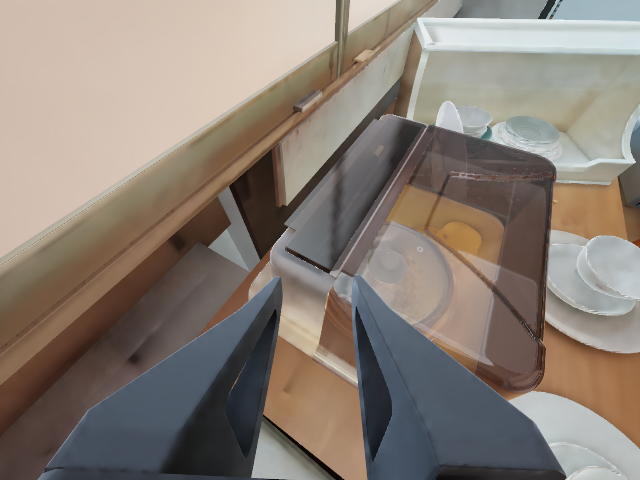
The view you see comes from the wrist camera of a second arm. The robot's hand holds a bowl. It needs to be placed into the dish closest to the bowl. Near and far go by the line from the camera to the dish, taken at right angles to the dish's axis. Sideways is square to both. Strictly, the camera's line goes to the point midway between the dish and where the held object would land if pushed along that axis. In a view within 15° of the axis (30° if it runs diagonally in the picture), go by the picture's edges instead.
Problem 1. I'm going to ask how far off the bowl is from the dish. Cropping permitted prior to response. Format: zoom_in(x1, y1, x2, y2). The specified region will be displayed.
zoom_in(470, 200, 640, 370)
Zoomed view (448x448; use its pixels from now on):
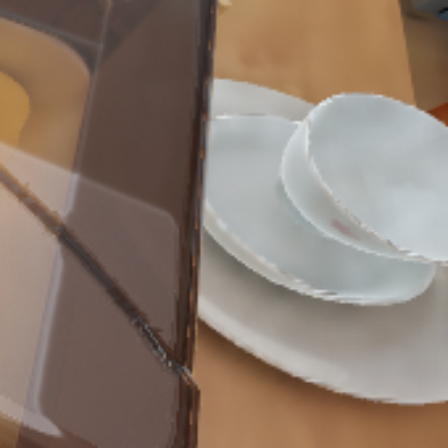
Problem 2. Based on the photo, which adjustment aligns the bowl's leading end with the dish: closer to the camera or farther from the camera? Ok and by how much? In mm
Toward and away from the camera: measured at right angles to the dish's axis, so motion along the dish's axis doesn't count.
Hard to tell from this view: somewhere between 3.0 mm farther and 14.0 mm farther. I'd look again from closer, or from another side.
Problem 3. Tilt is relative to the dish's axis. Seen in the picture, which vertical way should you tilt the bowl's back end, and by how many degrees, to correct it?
Up, 7°
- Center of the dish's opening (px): [307, 199]
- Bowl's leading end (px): [313, 202]
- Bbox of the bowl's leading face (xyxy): [273, 168, 354, 238]
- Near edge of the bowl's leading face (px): [286, 215]
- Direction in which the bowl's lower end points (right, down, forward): [0.00, 0.46, 0.89]
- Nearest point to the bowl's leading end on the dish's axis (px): [313, 196]
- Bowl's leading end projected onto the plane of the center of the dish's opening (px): [307, 205]
